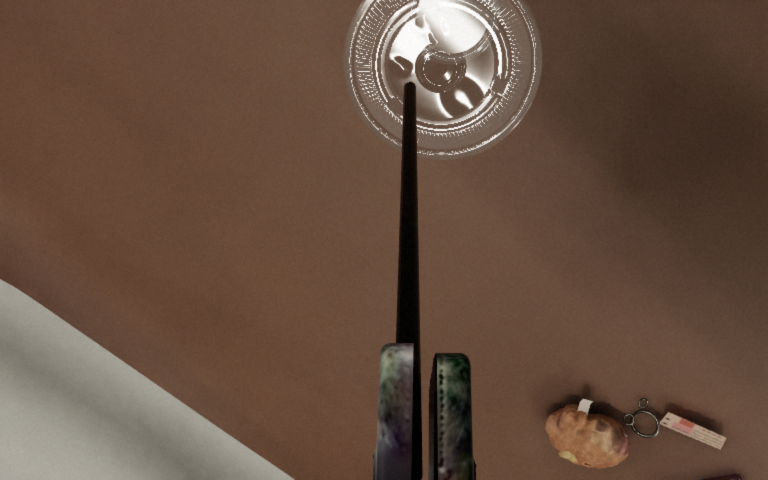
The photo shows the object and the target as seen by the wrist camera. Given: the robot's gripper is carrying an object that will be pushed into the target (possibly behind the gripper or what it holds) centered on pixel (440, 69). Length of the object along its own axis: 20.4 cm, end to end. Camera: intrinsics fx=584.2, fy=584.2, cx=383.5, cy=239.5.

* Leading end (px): x=409, y=87
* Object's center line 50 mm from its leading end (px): x=409, y=131
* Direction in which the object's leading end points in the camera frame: [0.04, -0.57, 0.82]
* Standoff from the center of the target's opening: 26 mm
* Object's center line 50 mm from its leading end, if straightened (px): x=396, y=123
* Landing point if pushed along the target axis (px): x=415, y=72

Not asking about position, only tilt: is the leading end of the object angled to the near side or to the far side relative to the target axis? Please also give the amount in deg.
Near side, 2°

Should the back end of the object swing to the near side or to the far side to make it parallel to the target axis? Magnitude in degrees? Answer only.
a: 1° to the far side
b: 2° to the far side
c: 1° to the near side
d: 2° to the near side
d

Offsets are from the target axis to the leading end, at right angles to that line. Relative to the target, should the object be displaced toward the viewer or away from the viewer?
Toward the viewer

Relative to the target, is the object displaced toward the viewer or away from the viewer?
Away from the viewer
